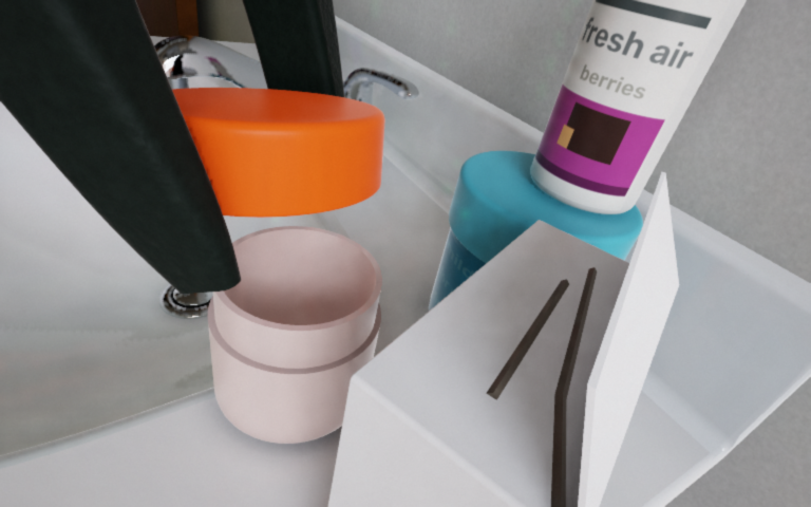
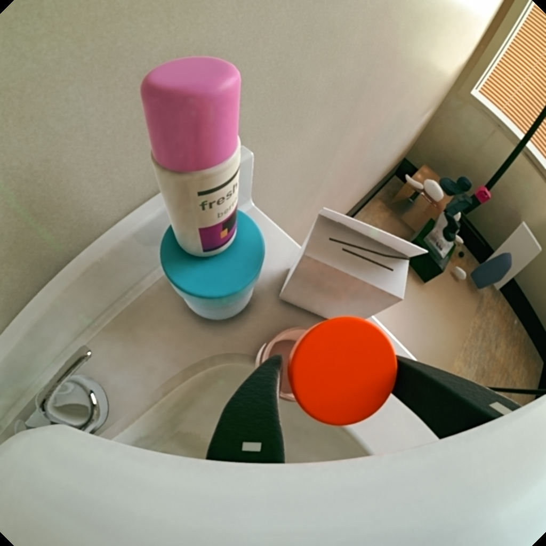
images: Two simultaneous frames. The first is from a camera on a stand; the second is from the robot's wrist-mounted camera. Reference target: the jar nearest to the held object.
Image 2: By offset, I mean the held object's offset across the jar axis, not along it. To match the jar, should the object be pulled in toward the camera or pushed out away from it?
Pulled in
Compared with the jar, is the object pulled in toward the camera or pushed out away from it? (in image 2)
Pushed out
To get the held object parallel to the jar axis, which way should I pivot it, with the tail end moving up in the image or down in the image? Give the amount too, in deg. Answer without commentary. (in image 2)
7° up
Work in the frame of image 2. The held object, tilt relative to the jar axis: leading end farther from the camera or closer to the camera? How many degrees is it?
9° farther
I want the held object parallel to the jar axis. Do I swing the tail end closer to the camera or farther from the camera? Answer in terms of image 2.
Farther
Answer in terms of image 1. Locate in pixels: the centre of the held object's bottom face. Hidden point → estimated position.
[268, 177]
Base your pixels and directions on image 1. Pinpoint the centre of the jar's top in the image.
[301, 271]
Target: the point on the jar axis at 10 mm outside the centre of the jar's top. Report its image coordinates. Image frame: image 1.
[302, 244]
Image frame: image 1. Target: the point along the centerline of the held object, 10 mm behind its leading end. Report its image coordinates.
[266, 135]
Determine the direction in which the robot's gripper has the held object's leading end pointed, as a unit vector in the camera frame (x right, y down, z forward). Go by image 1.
[-0.08, 0.90, 0.43]
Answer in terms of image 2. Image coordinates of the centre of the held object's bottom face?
[338, 369]
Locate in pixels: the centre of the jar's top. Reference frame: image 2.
[302, 363]
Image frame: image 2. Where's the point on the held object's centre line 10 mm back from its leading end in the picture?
[343, 371]
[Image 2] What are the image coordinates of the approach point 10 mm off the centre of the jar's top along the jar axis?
[306, 362]
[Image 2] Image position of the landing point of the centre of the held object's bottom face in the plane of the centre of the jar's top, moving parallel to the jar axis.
[318, 371]
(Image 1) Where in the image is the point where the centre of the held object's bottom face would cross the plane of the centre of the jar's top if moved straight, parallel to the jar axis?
[267, 285]
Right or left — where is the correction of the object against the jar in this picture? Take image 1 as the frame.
Right
